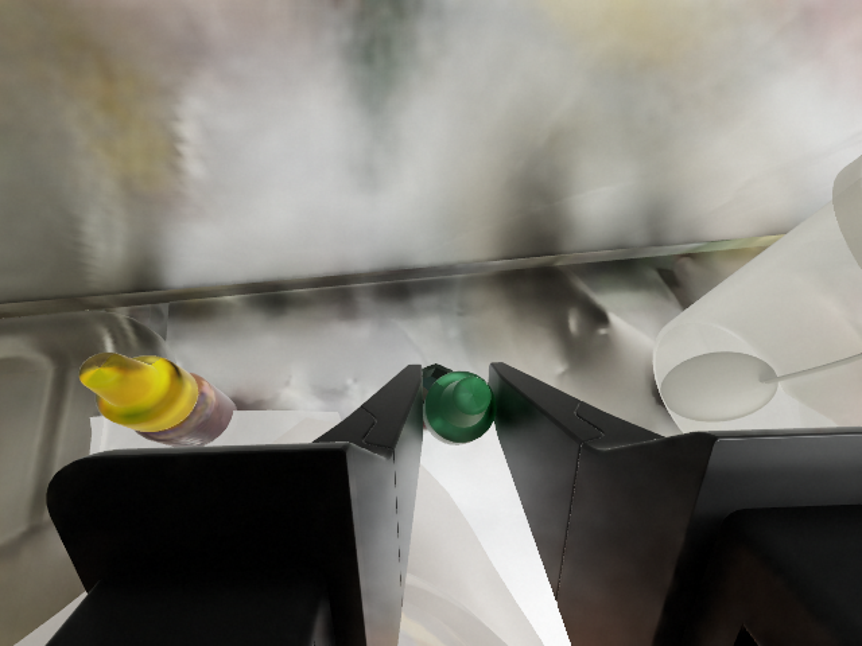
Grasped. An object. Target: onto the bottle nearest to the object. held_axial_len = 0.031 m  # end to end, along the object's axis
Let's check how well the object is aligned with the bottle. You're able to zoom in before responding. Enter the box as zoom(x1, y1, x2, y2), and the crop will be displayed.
zoom(360, 300, 570, 510)
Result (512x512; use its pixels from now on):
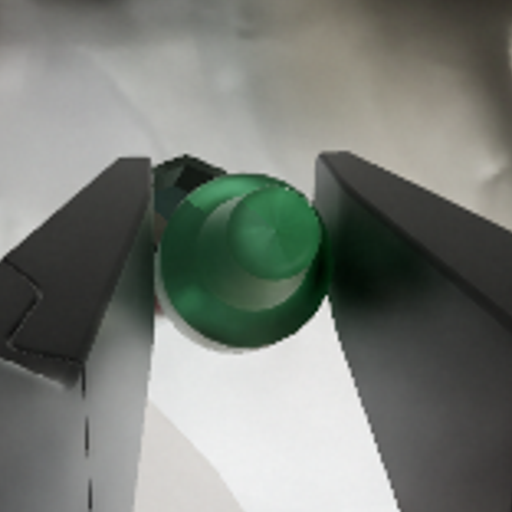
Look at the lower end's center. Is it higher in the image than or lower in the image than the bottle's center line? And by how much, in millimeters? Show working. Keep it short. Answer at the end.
Lower end at (233, 270), bottle at (187, 210)
Gap along the axis ≈ 5.1 mm
Pushed straight on, it lands at (224, 277)
Its miss has a component of 66.0 px toward the bottom of the picture
Scale that way ≈ 7.49 px/mm
Offset = 66.0 / 7.49 = 8.8 mm
Answer: 8.8 mm lower
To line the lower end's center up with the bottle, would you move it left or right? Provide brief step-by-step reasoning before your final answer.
Lower end at (233, 270), bottle at (187, 210)
Gap along the axis ≈ 5.1 mm
Pushed straight on, it lands at (224, 277)
Its miss has a component of 36.3 px right
Scale that way ≈ 7.34 px/mm
Offset = 36.3 / 7.34 = 4.9 mm
Answer: Left
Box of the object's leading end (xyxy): [153, 191, 313, 355]
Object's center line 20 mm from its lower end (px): (248, 244)
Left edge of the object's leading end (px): (152, 269)
